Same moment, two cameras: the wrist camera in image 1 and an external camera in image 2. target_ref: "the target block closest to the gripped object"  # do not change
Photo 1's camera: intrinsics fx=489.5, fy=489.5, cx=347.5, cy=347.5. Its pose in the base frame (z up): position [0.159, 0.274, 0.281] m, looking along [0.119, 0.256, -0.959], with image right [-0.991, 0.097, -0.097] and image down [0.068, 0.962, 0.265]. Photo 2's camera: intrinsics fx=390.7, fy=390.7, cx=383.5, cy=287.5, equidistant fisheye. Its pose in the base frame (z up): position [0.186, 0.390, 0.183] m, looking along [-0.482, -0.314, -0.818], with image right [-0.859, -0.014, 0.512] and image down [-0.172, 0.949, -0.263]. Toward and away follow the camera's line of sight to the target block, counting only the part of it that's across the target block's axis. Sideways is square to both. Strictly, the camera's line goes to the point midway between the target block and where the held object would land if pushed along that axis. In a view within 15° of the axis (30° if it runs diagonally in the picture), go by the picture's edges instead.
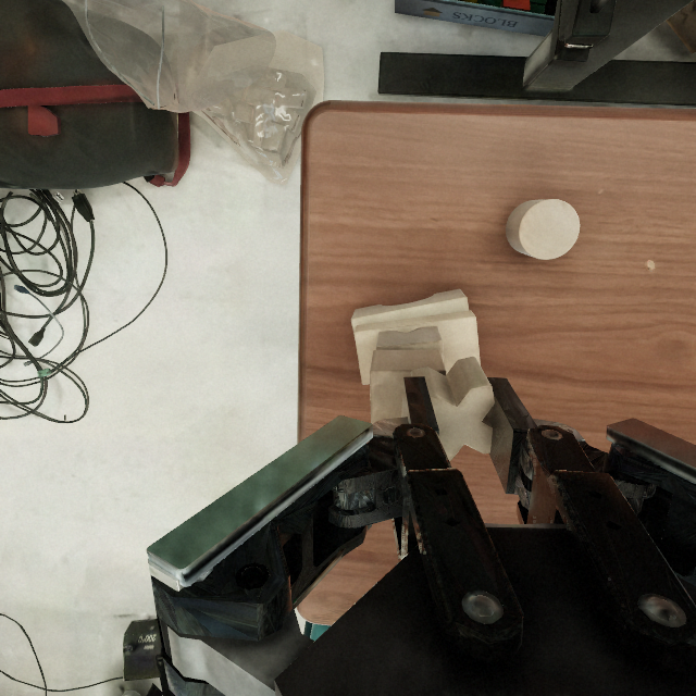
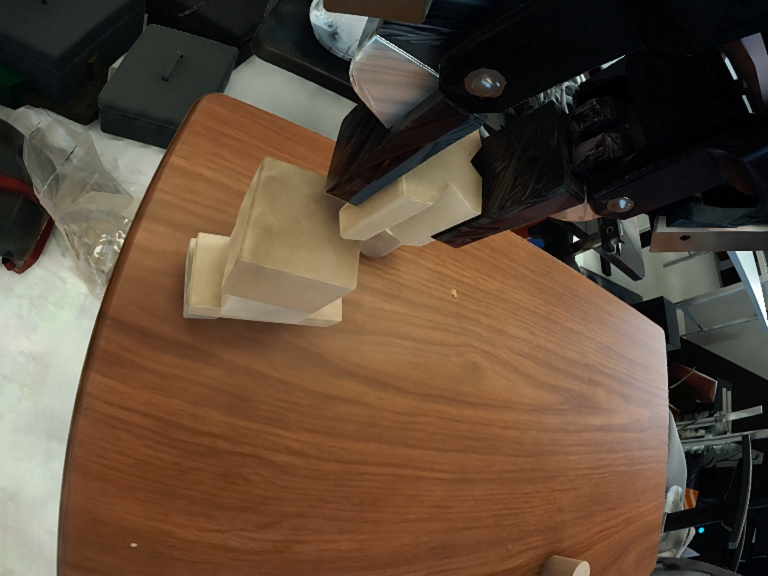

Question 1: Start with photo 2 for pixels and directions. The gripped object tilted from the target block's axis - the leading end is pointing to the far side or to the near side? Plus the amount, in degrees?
Far side, 2.3 deg
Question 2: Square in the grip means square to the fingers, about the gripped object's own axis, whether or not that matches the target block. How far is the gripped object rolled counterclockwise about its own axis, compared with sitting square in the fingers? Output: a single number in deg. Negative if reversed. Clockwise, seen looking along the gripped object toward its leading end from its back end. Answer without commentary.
14.6
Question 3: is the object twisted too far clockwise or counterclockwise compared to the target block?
counterclockwise
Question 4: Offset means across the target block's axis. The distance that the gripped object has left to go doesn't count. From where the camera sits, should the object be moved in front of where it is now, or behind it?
in front
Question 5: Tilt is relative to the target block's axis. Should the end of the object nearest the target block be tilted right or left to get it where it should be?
right
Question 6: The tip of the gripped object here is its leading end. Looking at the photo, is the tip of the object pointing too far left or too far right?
It's pointing too far left.
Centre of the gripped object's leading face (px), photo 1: [449, 392]
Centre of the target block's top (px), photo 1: [407, 406]
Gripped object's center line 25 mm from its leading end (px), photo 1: [460, 425]
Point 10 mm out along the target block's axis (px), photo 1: [408, 416]
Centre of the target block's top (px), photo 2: [309, 219]
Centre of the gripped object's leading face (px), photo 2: [379, 197]
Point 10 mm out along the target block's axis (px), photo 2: [325, 201]
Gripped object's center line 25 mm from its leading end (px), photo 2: [447, 153]
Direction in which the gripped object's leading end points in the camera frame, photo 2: [-0.55, 0.18, 0.82]
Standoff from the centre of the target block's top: 7 mm
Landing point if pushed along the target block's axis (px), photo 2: [366, 209]
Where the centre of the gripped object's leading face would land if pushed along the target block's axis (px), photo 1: [447, 385]
